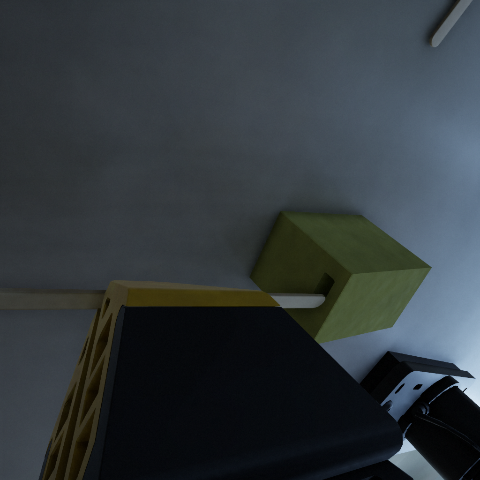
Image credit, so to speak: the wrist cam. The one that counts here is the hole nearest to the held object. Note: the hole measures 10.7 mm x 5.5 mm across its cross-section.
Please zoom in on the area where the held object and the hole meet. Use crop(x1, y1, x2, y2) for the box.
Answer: crop(270, 260, 370, 360)
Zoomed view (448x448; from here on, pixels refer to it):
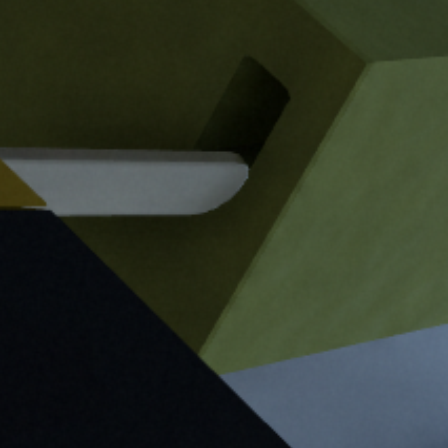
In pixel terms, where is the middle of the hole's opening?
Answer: [239, 125]
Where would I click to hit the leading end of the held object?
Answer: [236, 183]
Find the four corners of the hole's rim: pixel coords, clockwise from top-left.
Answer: [246, 51], [293, 93], [232, 199], [188, 156]
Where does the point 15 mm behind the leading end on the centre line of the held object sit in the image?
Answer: [98, 182]
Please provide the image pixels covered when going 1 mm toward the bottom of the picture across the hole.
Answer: 12.6
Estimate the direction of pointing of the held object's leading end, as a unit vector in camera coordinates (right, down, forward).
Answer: [0.80, 0.08, 0.60]
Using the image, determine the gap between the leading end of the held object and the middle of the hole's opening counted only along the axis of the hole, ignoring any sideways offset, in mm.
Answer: 1.2 mm
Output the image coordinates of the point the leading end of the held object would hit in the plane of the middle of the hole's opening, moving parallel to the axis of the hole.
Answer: [246, 182]
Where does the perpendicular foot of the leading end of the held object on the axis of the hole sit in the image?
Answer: [230, 126]
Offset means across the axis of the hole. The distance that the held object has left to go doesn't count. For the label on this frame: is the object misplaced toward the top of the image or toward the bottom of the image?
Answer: Bottom
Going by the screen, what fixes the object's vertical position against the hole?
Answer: Bring it higher
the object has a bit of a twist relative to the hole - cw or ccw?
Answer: cw
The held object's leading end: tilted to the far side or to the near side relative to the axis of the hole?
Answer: near side
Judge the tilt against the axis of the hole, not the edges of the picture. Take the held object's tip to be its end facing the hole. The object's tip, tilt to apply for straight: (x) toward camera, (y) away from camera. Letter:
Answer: y
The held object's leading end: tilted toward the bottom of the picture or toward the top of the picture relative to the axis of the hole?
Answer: down
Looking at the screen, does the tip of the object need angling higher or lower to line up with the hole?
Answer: Higher
